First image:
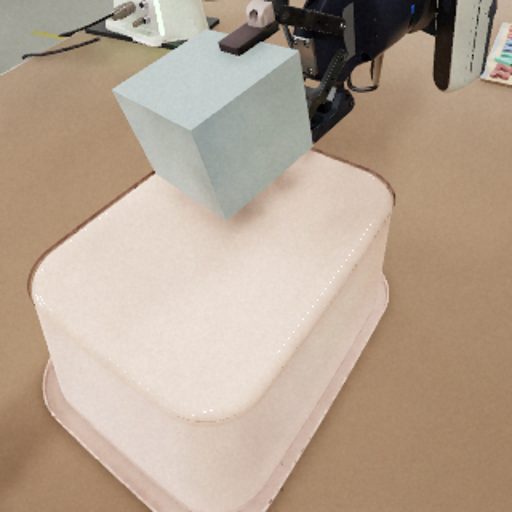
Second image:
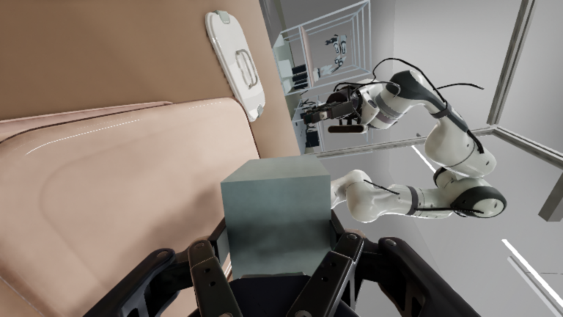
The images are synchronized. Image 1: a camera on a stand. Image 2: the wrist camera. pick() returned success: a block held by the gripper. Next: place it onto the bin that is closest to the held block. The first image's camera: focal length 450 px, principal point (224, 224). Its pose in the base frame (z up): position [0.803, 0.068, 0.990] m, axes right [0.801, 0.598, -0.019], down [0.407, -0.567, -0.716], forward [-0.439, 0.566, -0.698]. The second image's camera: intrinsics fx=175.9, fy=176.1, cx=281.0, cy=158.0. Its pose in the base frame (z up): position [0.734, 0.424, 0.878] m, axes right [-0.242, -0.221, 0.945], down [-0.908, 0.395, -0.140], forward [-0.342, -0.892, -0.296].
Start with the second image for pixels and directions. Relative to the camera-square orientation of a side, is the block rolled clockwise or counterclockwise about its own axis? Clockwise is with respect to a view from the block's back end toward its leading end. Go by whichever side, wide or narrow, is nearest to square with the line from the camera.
counterclockwise
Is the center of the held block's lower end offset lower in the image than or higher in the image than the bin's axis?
lower
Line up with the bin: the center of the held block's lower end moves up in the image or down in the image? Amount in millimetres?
up, 28.3 mm
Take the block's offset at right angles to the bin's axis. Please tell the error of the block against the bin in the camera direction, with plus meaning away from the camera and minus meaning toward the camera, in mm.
-15.5 mm
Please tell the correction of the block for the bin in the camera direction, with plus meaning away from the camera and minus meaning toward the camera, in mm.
+15.5 mm
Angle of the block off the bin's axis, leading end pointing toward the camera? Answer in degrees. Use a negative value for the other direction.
+15.0
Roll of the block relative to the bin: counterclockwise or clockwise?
clockwise
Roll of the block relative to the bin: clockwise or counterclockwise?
clockwise
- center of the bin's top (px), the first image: (226, 229)
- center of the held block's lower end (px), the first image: (231, 161)
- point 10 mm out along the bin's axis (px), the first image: (226, 219)
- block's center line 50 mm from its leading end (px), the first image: (213, 108)
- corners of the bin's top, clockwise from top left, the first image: (39, 277), (232, 129), (383, 188), (215, 408)
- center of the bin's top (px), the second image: (217, 186)
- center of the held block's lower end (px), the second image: (242, 211)
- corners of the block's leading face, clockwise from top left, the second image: (219, 181), (248, 159), (255, 227), (234, 290)
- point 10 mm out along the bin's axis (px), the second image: (224, 186)
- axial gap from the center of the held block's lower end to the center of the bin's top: 42.1 mm
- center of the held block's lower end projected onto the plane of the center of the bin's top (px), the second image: (208, 213)
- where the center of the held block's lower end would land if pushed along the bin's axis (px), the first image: (232, 202)
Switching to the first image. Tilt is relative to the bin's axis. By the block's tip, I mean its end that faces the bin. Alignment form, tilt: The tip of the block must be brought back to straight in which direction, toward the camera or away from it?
The tip must be brought back 3.8° toward the camera.
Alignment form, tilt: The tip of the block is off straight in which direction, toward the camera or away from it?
The tip is off straight by 3.8° away from the camera.
